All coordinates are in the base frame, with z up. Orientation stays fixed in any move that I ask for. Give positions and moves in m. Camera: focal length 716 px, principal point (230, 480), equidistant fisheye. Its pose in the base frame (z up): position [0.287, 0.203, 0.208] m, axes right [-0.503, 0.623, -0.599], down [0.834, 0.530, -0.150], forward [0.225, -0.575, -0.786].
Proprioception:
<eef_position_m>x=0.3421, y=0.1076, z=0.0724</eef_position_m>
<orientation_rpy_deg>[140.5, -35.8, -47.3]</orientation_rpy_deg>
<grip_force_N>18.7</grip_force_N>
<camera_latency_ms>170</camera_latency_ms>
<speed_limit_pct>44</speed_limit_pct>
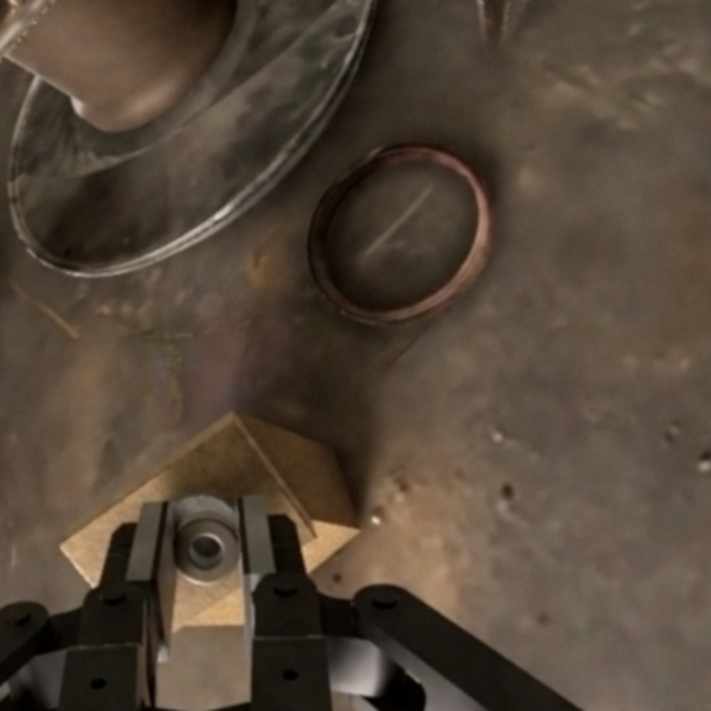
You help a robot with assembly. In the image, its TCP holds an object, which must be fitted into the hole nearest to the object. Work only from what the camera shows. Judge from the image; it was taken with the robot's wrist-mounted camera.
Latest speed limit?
44%
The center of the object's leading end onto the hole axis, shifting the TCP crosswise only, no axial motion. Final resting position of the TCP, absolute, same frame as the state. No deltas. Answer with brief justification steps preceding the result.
Now at x=0.3421, y=0.1076, z=0.0724
Move by x=0.0005, y=-0.0011, z=0.0011
x: 0.3421 + 0.0005 = 0.3426
y: 0.1076 - 0.0011 = 0.1065
z: 0.0724 + 0.0011 = 0.0735
=> x=0.3426, y=0.1065, z=0.0735
